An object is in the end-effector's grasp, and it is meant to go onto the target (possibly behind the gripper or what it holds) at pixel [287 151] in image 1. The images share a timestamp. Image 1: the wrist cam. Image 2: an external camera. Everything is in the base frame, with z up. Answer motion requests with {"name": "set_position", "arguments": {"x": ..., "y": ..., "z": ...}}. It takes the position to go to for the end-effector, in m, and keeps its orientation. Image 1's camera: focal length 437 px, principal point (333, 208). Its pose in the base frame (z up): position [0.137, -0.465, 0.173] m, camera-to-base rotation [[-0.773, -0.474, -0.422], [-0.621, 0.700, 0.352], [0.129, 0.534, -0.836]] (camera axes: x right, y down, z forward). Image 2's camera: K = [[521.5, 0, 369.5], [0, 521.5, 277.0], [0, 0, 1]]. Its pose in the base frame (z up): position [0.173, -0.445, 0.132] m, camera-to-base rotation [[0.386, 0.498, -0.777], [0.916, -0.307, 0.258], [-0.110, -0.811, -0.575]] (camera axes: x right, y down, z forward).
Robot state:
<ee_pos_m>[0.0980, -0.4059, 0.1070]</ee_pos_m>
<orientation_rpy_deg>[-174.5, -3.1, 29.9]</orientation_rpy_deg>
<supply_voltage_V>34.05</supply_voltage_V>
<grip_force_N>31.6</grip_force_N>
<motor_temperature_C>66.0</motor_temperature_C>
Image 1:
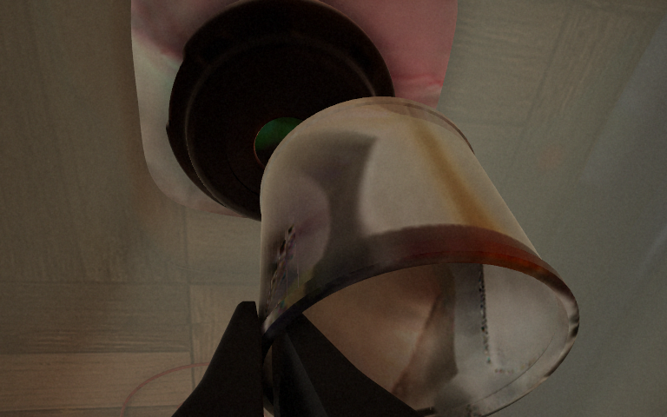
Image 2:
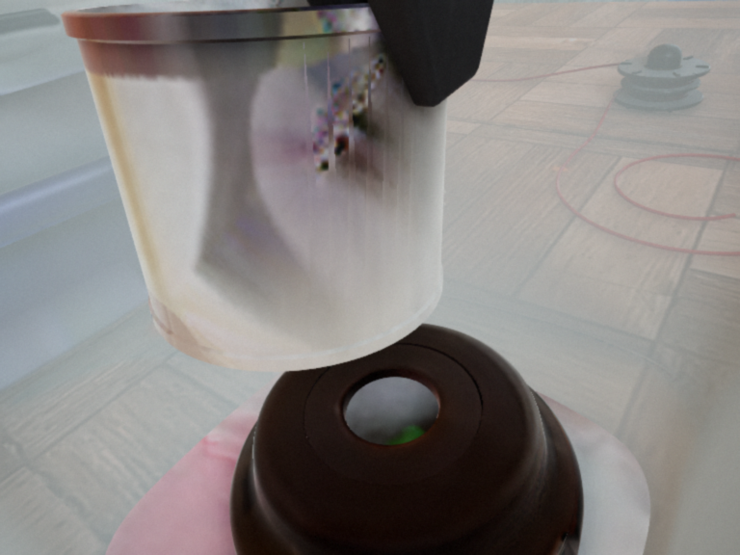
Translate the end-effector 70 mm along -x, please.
{"name": "set_position", "arguments": {"x": 0.0280, "y": -0.4059, "z": 0.1070}}
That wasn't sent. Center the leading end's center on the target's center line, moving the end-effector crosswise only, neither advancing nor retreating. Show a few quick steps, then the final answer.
Now at [0.0980, -0.4059, 0.1070]
Move by [0.0202, 0.0111, 0.0000]
x: 0.0980 + 0.0202 = 0.1182
y: -0.4059 + 0.0111 = -0.3948
z: 0.1070 + 0.0000 = 0.1070
=> {"name": "set_position", "arguments": {"x": 0.1182, "y": -0.3948, "z": 0.1070}}
